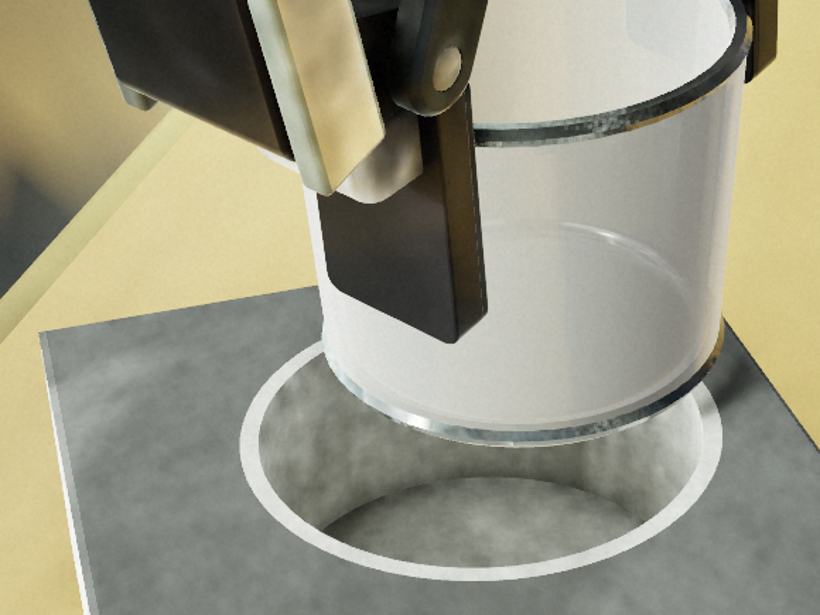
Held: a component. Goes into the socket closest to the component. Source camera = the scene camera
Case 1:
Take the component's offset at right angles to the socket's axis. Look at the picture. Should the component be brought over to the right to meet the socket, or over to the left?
left
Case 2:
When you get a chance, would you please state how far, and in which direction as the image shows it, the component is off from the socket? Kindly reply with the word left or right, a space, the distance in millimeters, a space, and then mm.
right 6.6 mm
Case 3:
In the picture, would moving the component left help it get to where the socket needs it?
Yes
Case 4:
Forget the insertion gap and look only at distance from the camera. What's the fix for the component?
Move it toward the camera.
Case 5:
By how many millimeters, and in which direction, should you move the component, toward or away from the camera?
20.4 mm toward the camera
